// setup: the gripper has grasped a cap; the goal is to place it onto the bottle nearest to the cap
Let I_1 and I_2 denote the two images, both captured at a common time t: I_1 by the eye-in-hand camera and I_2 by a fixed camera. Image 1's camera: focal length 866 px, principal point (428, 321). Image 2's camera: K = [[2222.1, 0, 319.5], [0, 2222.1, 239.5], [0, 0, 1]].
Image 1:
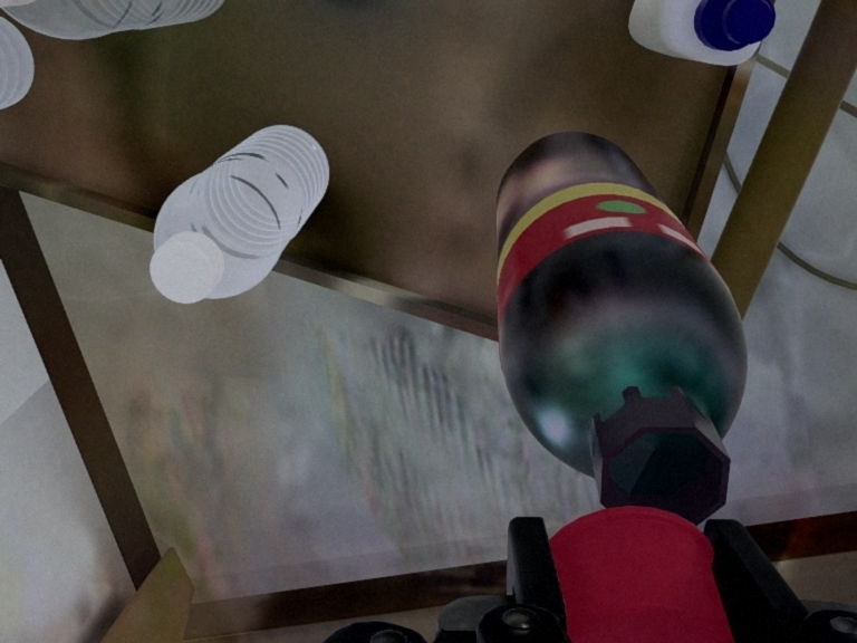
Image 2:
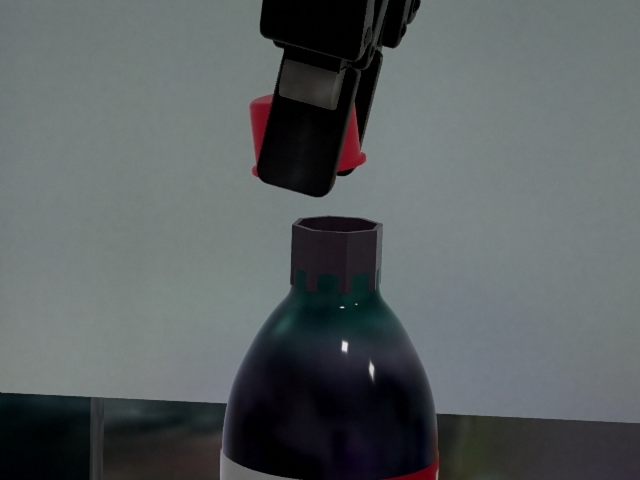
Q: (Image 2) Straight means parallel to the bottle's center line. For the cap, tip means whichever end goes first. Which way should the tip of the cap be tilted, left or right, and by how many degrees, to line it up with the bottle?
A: Left, 9 degrees

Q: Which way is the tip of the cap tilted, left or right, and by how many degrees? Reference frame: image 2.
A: Right, 9 degrees

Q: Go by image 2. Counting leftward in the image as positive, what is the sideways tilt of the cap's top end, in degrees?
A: 9°

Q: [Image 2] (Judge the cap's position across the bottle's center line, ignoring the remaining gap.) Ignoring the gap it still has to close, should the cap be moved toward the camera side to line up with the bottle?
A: Yes

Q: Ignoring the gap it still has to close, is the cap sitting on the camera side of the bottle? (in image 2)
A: No

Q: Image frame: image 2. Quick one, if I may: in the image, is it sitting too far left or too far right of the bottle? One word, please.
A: left

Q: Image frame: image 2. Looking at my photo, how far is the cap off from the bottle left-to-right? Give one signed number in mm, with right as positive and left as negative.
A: -8.6 mm
